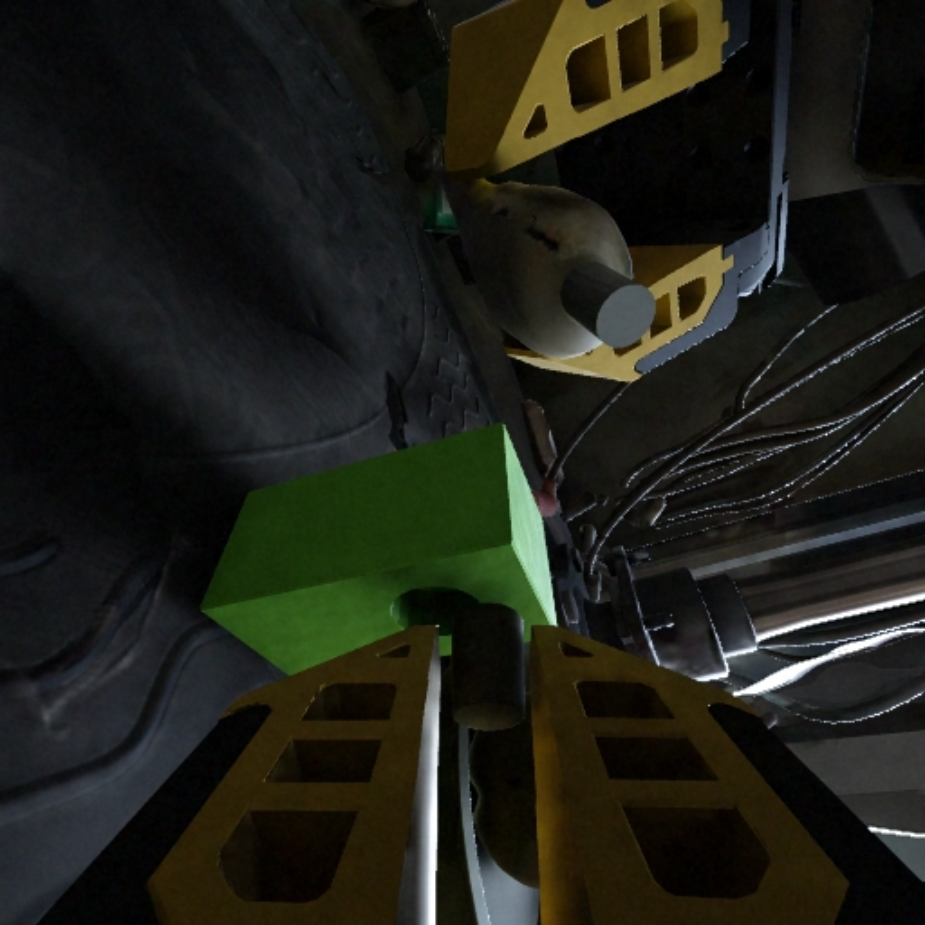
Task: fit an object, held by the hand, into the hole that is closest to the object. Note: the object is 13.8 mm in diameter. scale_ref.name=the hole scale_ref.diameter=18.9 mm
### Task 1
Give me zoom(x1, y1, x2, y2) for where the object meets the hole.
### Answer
zoom(370, 490, 720, 840)
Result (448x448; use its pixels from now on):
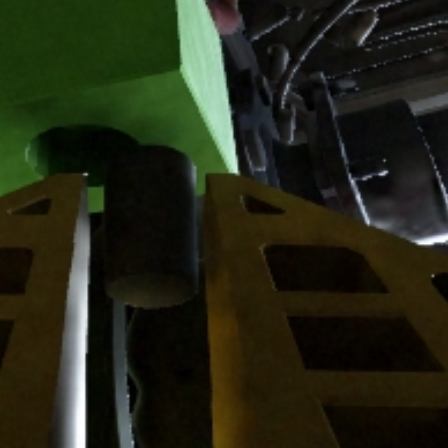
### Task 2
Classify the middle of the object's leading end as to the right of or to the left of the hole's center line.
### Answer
Right
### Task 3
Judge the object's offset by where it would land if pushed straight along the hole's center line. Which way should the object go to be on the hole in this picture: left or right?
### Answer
left
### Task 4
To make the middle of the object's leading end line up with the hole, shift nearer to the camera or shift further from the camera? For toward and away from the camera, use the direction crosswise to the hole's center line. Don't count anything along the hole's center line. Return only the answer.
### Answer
Further
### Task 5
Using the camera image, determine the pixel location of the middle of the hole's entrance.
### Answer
[85, 157]
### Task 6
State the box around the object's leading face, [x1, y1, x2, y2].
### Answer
[104, 142, 194, 190]
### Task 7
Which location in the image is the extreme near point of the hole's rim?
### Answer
[83, 123]
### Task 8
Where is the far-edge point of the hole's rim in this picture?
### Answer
[86, 187]
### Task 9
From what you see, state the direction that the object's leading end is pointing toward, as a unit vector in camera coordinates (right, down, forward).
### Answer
[0.02, -0.68, 0.74]
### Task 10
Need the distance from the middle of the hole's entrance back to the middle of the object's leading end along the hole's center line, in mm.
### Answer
3.1 mm
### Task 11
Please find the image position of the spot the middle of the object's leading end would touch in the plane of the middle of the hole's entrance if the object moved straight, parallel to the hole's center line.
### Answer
[148, 149]
